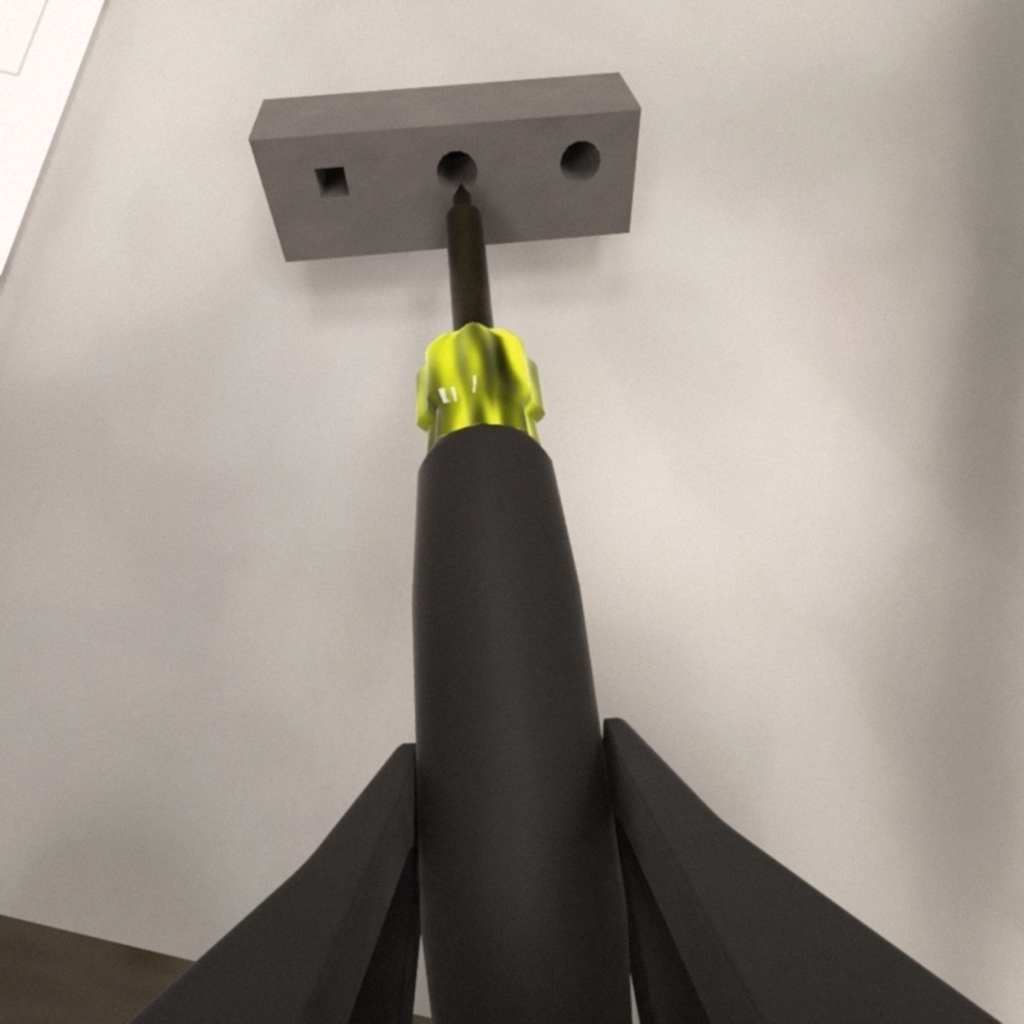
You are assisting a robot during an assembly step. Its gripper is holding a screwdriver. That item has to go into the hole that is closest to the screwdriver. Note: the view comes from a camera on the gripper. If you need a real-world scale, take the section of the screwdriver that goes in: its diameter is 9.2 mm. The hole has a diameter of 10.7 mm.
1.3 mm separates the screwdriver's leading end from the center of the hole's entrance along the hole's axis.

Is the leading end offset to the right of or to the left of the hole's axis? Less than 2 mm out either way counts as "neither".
neither

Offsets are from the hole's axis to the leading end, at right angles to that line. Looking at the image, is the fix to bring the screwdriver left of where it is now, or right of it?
The fix is to bring it left.

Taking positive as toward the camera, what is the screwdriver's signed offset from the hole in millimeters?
-2 mm

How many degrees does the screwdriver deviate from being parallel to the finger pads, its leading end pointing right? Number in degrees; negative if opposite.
-2.7

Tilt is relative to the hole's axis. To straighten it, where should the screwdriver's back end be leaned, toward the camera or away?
It should be leaned toward the camera.

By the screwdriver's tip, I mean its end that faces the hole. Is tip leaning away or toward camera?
toward
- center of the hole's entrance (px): [457, 172]
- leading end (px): [460, 183]
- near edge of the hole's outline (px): [454, 150]
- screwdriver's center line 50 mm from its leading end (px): [472, 320]
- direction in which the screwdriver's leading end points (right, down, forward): [-0.09, -0.85, 0.52]
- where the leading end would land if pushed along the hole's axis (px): [460, 181]
